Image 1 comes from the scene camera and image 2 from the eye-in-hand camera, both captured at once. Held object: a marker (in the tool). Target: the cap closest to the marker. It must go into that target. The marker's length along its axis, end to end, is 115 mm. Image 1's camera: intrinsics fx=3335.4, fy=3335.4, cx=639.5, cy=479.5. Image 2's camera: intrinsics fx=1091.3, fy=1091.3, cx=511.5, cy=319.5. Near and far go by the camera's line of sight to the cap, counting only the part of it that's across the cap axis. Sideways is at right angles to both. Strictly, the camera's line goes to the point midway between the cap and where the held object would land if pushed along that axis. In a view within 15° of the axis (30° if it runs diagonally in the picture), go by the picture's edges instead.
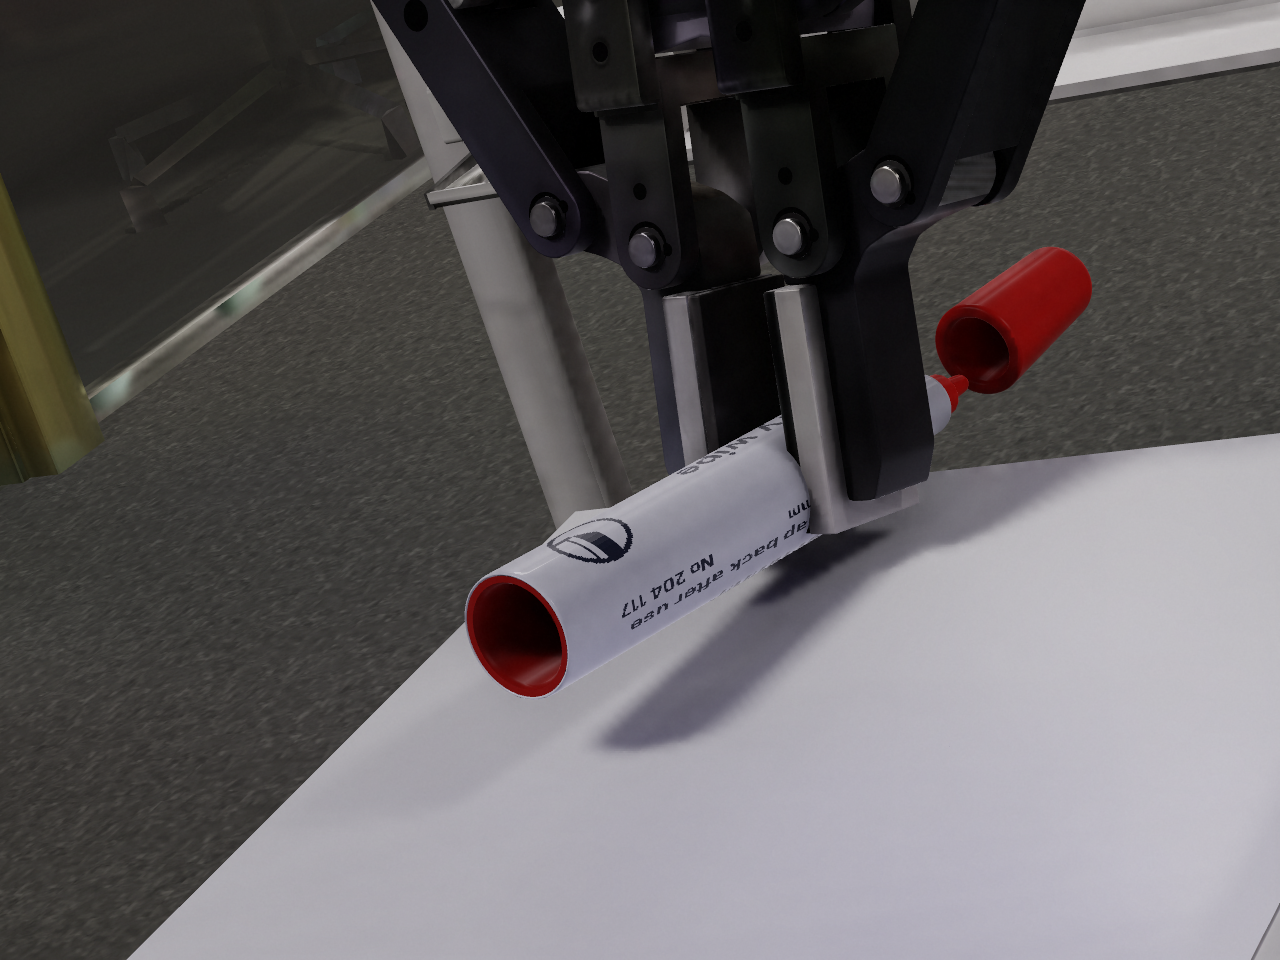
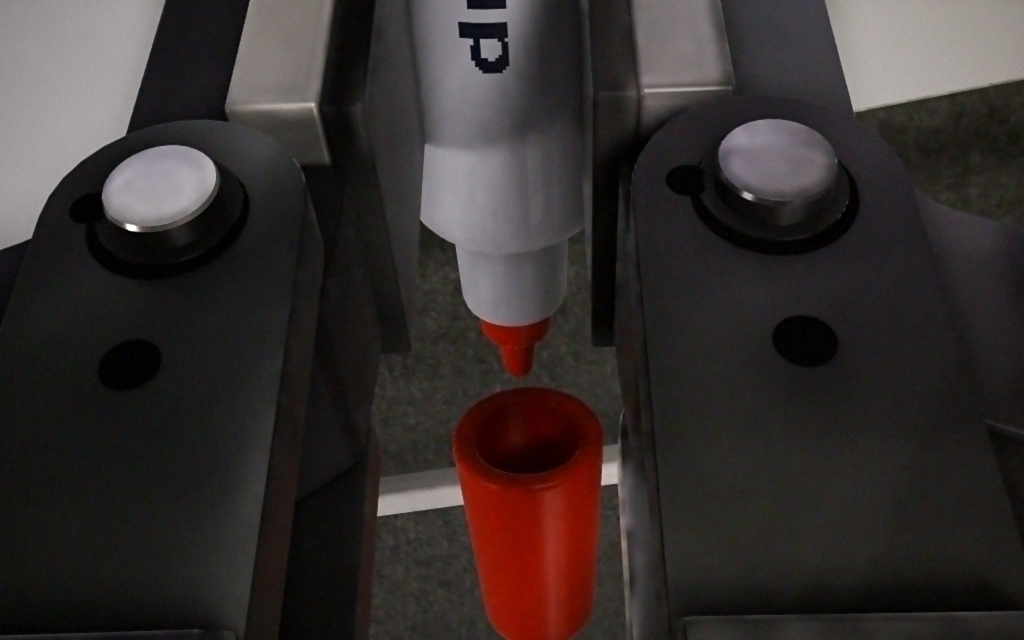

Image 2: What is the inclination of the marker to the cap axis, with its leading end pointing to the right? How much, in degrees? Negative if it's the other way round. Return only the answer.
-1
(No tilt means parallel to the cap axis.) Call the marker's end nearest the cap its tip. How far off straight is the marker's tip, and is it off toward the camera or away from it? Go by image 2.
7°, away from the camera
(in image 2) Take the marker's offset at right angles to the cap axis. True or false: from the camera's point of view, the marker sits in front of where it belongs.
False
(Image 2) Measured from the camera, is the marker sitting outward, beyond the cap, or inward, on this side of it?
Outward
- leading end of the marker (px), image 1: x=967, y=379
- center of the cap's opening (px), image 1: x=976, y=351
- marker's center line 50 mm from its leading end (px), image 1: x=789, y=480
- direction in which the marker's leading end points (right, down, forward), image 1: [0.61, -0.33, 0.72]
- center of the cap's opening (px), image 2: x=527, y=432
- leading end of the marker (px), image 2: x=519, y=378
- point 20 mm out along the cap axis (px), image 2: x=516, y=276
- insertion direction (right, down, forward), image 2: [0.06, 0.80, 0.60]
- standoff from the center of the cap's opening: 5.2 mm
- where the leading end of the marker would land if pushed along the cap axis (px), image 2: x=522, y=415
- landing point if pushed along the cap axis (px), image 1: x=983, y=365
